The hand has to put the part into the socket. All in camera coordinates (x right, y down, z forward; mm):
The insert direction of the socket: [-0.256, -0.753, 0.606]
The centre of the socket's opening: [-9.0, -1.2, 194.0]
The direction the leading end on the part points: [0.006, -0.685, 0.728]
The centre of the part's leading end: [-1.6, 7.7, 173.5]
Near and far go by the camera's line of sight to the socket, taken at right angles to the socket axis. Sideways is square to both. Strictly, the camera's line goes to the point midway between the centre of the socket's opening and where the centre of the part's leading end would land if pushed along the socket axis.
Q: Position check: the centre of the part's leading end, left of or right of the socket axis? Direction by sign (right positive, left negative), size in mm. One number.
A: 4
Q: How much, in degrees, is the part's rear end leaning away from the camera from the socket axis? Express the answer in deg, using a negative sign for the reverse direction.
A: -11
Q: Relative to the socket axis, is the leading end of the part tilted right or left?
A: right
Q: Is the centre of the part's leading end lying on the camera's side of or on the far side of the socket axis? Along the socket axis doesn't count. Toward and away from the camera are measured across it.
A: camera's side
